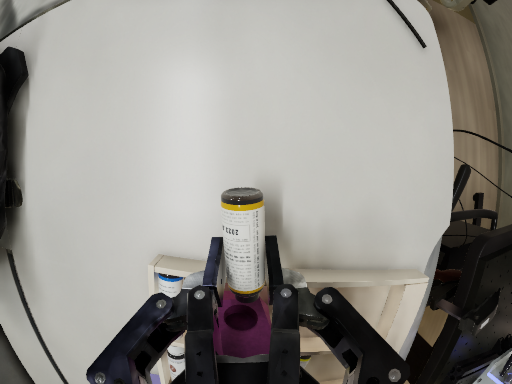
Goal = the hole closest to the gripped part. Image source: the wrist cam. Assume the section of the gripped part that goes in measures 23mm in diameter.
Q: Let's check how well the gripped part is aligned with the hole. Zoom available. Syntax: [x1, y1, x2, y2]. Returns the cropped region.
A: [150, 160, 350, 360]
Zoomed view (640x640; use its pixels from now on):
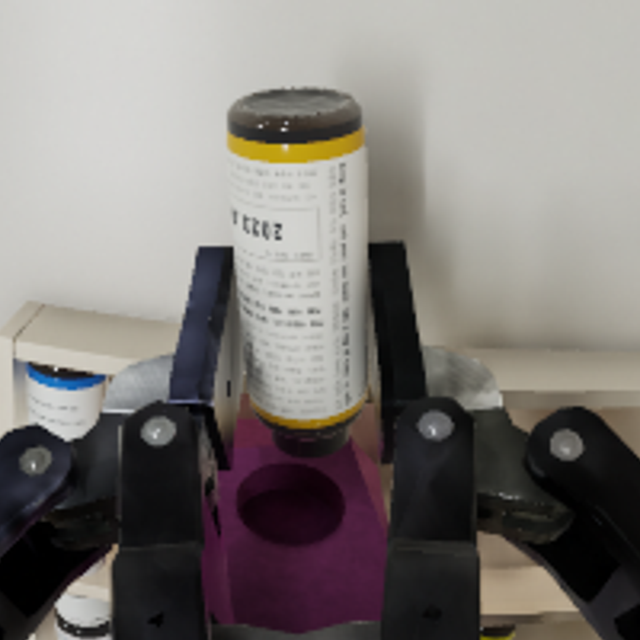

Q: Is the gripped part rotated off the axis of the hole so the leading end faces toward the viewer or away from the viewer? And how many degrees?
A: 6 deg toward

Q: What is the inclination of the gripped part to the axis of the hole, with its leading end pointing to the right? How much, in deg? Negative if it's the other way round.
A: 8

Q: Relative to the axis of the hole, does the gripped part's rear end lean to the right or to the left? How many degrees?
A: 8 deg left
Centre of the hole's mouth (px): [290, 502]
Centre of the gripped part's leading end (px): [310, 432]
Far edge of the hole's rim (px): [296, 463]
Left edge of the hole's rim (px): [236, 494]
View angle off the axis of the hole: 38 deg
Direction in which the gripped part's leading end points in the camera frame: [0.02, 0.97, 0.25]
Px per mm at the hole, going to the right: 4.5
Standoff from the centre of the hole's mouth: 24.2 mm
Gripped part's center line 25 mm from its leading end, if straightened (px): [323, 342]
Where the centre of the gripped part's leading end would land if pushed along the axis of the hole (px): [300, 502]
